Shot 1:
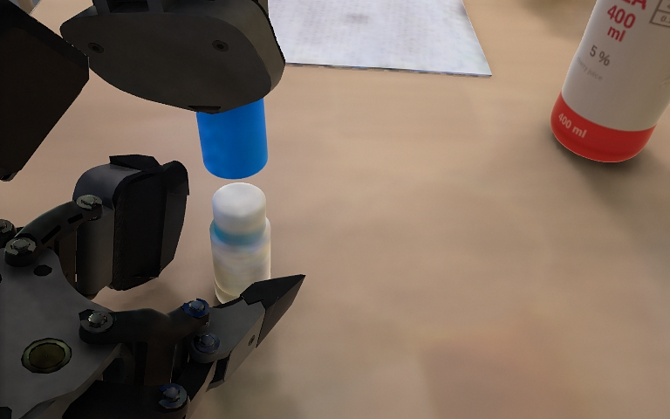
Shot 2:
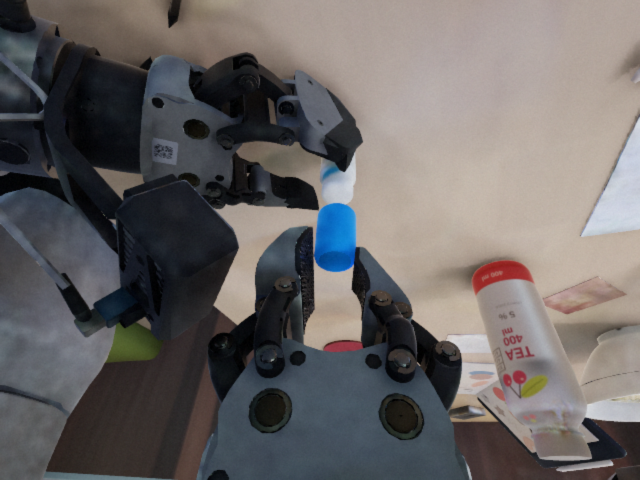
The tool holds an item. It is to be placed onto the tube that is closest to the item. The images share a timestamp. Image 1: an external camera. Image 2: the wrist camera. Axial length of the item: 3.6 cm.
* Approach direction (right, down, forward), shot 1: [-0.08, 0.71, 0.69]
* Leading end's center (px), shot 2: (336, 217)
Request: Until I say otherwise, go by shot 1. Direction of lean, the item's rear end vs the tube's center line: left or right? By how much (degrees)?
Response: Left, 2.9°
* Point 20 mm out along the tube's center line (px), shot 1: (237, 160)
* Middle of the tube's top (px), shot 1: (239, 198)
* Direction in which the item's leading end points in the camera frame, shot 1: [-0.03, 0.72, 0.69]
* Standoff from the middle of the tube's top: 20.9 mm
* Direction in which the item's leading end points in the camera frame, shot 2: [0.06, -0.74, 0.67]
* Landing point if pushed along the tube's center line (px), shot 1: (237, 198)
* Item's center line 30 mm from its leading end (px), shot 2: (335, 253)
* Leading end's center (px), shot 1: (235, 158)
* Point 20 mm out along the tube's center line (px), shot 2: (336, 216)
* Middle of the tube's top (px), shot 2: (337, 195)
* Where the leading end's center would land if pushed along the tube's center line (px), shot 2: (337, 195)
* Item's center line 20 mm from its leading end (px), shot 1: (231, 115)
